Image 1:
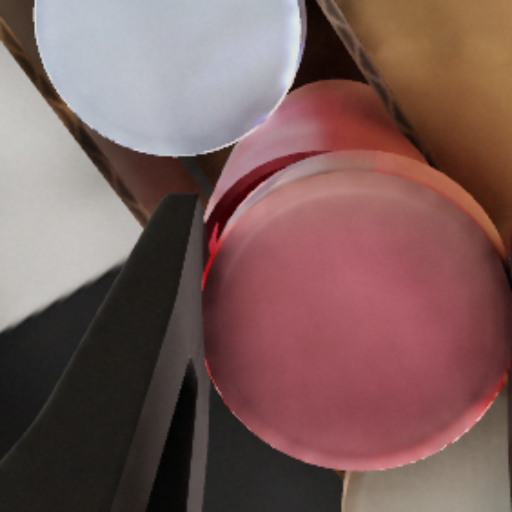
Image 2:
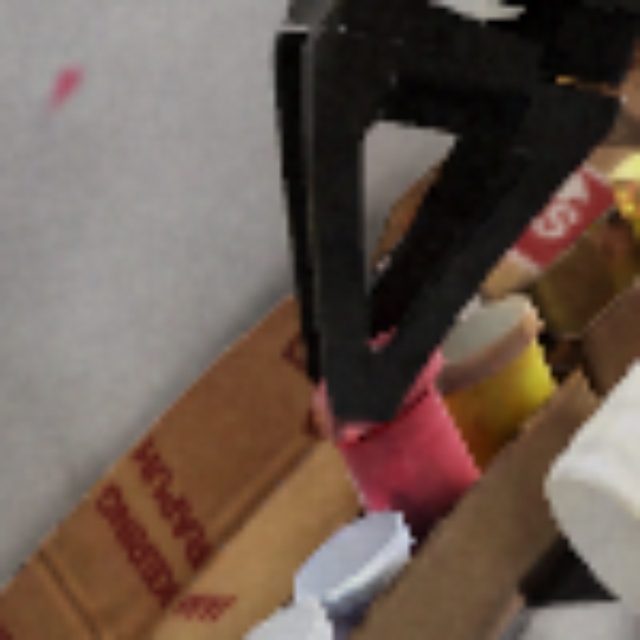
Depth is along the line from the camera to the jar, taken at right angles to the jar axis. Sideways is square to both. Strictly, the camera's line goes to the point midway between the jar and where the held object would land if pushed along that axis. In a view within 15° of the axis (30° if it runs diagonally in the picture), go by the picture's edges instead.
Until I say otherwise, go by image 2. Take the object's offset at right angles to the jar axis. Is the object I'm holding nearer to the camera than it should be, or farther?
It's farther than it should be.

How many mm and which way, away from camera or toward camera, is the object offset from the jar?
4 mm away from the camera.

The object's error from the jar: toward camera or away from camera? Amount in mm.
Away from camera, 4 mm.

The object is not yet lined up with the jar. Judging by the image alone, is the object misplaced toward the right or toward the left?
Toward the right

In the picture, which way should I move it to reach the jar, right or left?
left
